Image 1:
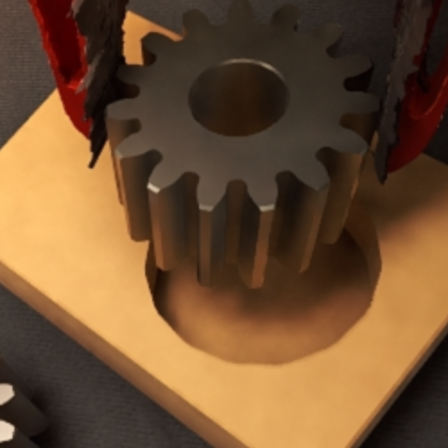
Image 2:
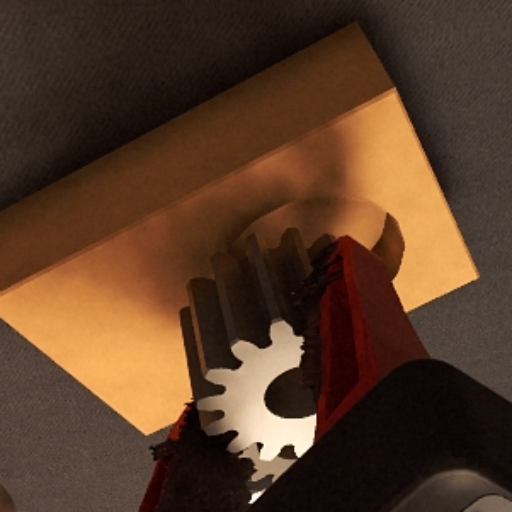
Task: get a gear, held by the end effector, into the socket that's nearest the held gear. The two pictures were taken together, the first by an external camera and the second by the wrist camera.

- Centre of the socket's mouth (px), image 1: (258,258)
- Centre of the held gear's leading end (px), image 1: (232,190)
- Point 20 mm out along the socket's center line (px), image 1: (257,204)
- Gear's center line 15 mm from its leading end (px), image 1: (235,139)
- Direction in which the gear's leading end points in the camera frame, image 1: [0.18, 0.42, 0.89]
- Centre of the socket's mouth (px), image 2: (313,268)
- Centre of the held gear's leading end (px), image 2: (276,303)
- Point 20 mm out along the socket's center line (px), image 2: (337,334)
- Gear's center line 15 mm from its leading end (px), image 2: (291,353)
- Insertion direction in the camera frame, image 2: [-0.22, -0.66, 0.72]
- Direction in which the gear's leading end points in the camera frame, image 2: [-0.21, -0.59, 0.78]
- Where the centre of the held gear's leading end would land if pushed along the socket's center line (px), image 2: (267,274)
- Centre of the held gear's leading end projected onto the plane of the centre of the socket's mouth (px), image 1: (233,214)

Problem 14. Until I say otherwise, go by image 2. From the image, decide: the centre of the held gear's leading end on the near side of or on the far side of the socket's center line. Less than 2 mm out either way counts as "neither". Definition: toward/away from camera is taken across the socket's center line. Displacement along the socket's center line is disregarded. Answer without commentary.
Near side

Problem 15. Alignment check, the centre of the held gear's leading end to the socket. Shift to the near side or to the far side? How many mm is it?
2.9 mm to the far side

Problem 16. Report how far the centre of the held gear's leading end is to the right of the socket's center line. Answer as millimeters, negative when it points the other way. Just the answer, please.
-10.4

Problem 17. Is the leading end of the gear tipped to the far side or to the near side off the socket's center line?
Far side

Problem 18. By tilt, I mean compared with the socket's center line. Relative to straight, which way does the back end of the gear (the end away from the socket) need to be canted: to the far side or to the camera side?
Far side

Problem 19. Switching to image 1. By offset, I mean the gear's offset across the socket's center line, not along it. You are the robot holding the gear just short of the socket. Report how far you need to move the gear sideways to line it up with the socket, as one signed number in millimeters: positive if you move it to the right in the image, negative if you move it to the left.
+4.3 mm

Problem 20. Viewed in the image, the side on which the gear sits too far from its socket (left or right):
Left
